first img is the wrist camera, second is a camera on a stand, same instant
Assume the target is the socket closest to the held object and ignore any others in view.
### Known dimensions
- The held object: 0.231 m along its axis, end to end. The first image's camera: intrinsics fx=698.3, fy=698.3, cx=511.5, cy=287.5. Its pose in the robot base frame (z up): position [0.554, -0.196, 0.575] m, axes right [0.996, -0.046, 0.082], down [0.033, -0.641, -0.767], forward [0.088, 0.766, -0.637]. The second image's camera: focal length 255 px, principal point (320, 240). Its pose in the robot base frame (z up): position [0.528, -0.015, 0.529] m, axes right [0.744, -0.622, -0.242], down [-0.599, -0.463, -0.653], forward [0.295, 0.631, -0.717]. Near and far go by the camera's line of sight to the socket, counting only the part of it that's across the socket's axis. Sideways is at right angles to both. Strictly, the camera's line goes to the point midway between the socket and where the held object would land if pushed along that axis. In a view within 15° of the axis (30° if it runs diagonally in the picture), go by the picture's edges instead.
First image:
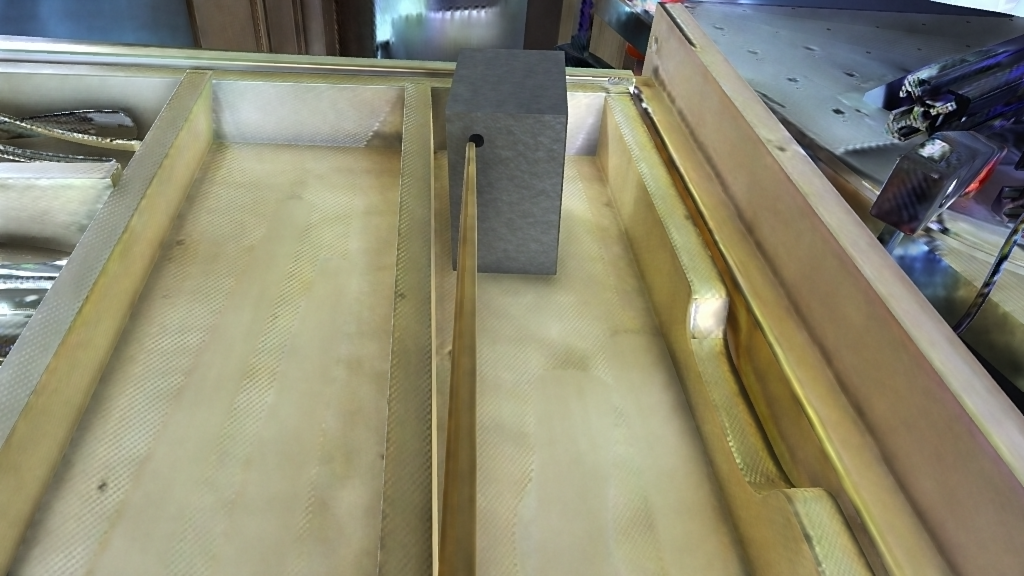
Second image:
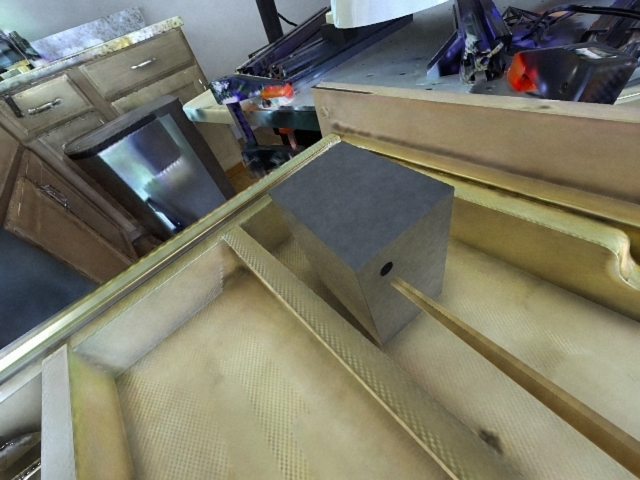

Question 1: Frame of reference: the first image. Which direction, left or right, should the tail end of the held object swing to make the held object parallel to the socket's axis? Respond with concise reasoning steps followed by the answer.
Leading end at (470, 145)
50 mm back along its center line: (468, 234)
If it were straight, that would be at (456, 231)
The difference has a component of 11.7 px right
At about 3.58 px/mm, that's 11.7 / 3.58 = 3.3 mm
Its tail end leans asin(3.3 / 50) = 4° that way, so its leading end points left
Final answer: left

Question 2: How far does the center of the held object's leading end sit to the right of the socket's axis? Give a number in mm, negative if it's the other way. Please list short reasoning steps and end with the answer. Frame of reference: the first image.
Leading end at (470, 145), socket at (476, 140)
Gap along the axis ≈ 4.3 mm
Pushed straight in, it lands at (471, 139)
Its miss has a component of 4.6 px left
Scale that way ≈ 2.95 px/mm
Offset = 4.6 / 2.95 = 1.6 mm
Final answer: -1.6

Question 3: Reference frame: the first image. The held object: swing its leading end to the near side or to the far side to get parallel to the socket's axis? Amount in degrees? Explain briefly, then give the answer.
Leading end at (470, 145)
50 mm back along its center line: (468, 234)
If it were straight, that would be at (456, 231)
The difference has a component of 1.4 px to the far side
At about 2.91 px/mm, that's 1.4 / 2.91 = 0.5 mm
Its tail end leans asin(0.5 / 50) = 1° that way, so its leading end points to the near side
Final answer: far side, 1 degree
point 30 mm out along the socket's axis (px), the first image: (469, 187)
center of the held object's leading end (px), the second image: (393, 280)
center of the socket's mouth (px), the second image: (386, 268)
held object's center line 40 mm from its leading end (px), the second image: (553, 397)
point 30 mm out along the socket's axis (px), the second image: (480, 344)
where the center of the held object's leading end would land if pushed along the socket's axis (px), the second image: (382, 271)
